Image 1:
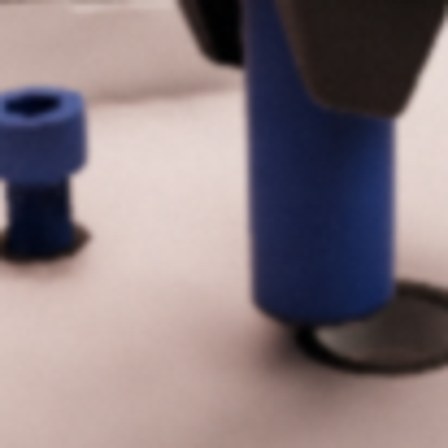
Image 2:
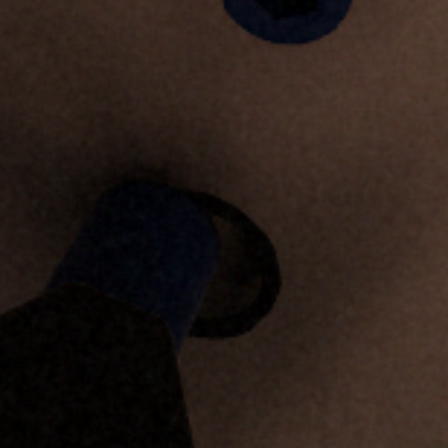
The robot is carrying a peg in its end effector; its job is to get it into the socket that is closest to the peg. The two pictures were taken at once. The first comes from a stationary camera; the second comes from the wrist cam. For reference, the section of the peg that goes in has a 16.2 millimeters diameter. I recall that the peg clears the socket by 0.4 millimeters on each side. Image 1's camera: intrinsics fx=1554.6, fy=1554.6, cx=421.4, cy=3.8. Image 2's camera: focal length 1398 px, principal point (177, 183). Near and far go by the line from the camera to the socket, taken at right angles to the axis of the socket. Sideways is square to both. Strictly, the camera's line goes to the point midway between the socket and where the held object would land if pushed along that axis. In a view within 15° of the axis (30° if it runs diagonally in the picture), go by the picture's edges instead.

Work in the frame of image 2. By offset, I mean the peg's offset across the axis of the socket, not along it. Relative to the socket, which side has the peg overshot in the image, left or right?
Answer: Left
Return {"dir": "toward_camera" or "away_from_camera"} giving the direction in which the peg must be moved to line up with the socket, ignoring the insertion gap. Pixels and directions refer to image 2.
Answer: {"dir": "away_from_camera"}
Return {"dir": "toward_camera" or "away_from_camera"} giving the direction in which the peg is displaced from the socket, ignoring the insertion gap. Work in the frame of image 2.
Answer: {"dir": "toward_camera"}
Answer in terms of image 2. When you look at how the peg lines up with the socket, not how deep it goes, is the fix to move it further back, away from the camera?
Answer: Yes
